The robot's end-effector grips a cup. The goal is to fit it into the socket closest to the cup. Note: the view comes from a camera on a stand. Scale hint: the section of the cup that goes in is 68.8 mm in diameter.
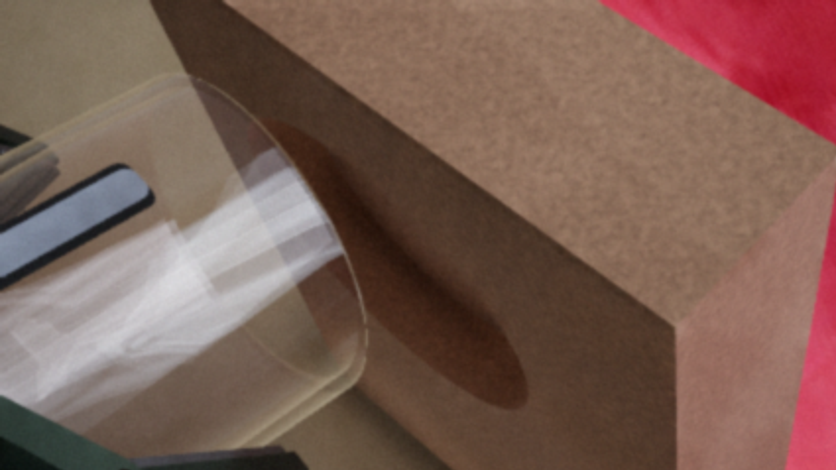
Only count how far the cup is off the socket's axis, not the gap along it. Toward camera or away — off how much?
6.2 mm away from the camera.
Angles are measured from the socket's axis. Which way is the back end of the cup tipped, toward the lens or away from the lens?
Toward the lens
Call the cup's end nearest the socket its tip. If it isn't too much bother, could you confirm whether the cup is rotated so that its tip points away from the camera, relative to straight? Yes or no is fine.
Yes
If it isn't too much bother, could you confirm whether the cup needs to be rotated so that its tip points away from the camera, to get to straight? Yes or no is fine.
No
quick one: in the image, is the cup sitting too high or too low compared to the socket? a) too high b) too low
a
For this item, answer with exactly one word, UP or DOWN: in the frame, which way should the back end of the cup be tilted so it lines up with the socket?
DOWN
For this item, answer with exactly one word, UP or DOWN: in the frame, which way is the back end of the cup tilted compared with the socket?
UP
